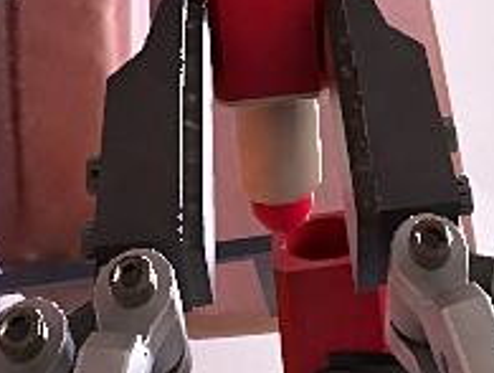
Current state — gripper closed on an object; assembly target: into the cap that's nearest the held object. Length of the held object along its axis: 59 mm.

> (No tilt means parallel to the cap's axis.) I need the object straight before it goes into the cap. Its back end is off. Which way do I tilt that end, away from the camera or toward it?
Away from the camera.

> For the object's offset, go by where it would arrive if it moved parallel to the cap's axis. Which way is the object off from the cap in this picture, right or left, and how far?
Left, 8 mm

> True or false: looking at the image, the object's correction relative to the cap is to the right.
True
